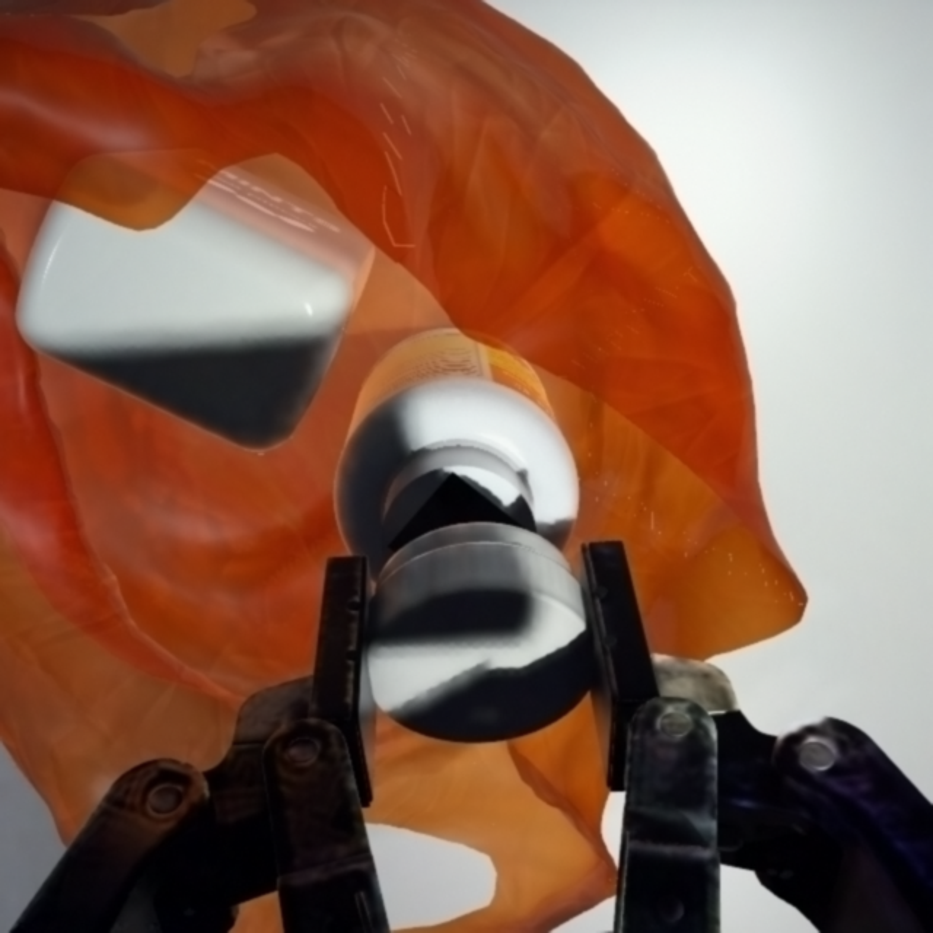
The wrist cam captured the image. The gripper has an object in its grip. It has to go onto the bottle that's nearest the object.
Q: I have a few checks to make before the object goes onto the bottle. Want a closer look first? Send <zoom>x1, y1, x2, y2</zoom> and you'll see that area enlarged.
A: <zoom>210, 320, 630, 740</zoom>
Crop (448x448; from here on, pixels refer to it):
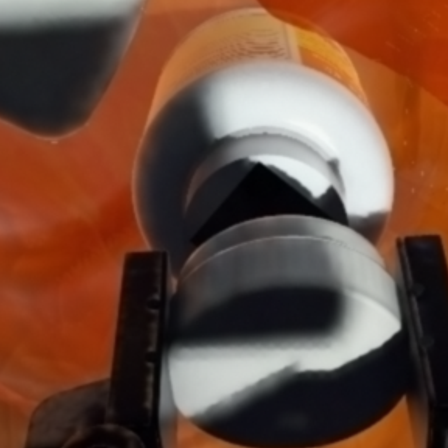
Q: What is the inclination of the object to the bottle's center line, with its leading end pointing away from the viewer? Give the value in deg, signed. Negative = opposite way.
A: -21
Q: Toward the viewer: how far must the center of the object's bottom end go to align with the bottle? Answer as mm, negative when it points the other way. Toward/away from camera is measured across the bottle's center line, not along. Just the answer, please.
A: 0
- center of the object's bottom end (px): (284, 296)
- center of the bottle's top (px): (265, 234)
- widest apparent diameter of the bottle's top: 167 px
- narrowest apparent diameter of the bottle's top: 155 px
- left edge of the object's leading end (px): (176, 304)
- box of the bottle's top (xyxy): [182, 154, 348, 310]
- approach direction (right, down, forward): [-0.03, -0.30, 0.95]
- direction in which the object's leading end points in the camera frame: [-0.05, -0.62, 0.78]
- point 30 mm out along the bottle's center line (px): (269, 301)
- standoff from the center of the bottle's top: 28 mm
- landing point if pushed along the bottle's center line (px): (278, 234)
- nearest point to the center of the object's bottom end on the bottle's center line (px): (269, 296)
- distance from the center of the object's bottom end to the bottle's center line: 2 mm
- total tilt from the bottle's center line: 21°
